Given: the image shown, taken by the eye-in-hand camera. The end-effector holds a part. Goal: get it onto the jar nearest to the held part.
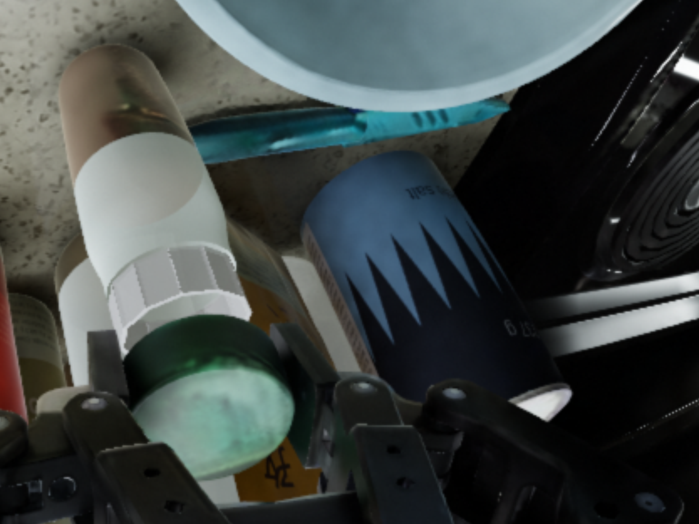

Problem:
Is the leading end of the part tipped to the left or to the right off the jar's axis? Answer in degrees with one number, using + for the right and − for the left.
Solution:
3
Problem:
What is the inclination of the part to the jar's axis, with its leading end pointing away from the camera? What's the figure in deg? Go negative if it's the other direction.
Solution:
20
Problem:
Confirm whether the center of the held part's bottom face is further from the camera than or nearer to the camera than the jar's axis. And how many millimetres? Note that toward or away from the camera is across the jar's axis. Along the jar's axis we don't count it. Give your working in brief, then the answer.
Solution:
Leading end at [198, 378], jar at [185, 330]
Gap along the axis ≈ 15.2 mm
Pushed straight on, it lands at [183, 327]
Its miss has a component of 3.6 px nearer to the camera
Scale that way ≈ 1.88 px/mm
Offset = 3.6 / 1.88 = 1.9 mm
Answer: 1.9 mm nearer
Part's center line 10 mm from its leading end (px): [205, 407]
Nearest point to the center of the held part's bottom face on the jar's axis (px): [201, 381]
